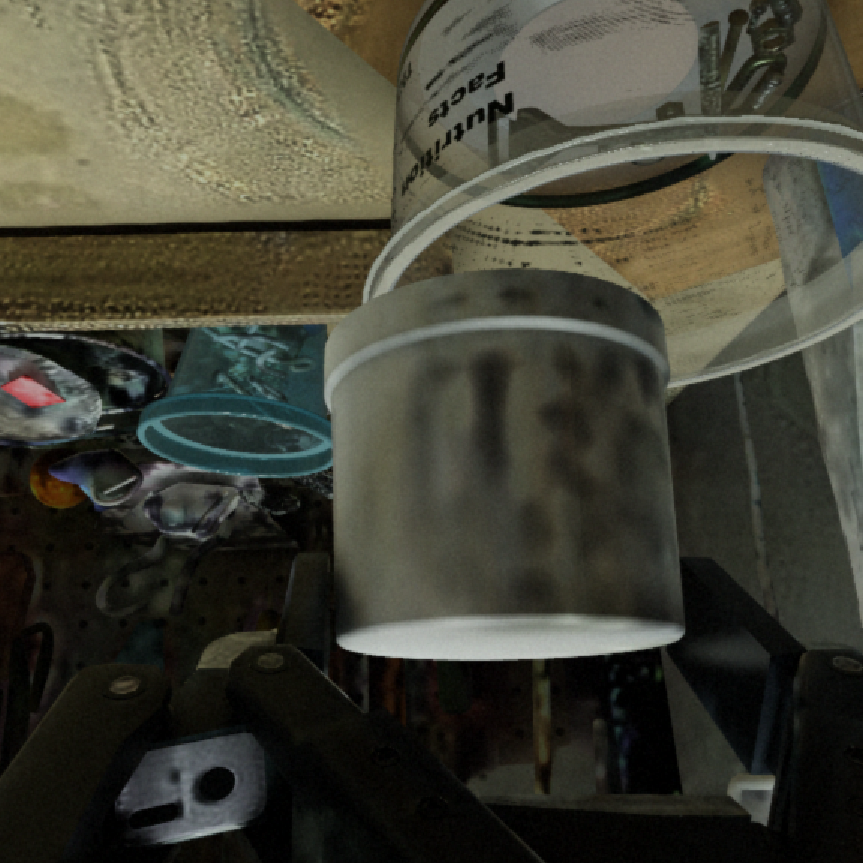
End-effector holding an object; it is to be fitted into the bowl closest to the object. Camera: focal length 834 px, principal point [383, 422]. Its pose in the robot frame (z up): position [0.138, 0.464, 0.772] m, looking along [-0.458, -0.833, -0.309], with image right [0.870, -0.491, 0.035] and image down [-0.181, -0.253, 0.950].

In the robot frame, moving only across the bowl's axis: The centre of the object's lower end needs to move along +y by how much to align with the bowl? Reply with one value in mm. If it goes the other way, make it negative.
-15.0

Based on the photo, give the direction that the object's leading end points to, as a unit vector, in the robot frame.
[0.00, -0.06, -1.00]

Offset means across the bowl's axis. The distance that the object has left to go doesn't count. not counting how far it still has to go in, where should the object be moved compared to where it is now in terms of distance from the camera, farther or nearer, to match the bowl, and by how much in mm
farther, 7.4 mm

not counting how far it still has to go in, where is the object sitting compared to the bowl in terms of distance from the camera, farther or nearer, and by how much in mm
nearer, 7.4 mm

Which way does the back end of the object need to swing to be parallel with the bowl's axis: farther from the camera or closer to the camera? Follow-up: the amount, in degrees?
Farther, 3°

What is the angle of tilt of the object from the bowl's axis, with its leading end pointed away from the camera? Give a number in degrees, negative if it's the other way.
3

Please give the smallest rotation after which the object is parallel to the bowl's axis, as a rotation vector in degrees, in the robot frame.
[3, 0, 0]

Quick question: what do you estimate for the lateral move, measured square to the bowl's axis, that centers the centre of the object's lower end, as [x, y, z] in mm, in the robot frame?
[26.2, -15.0, 0.0]

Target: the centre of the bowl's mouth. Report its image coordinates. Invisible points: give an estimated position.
[626, 306]

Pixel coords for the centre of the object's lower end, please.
[490, 356]

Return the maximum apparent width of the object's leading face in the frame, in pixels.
341 px

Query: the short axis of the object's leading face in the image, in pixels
147 px

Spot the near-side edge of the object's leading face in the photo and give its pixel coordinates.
[465, 271]

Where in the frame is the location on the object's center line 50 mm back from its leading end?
[505, 594]

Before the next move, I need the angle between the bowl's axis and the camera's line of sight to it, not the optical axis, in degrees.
66°

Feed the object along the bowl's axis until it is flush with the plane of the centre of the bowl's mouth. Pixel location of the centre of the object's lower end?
[487, 309]
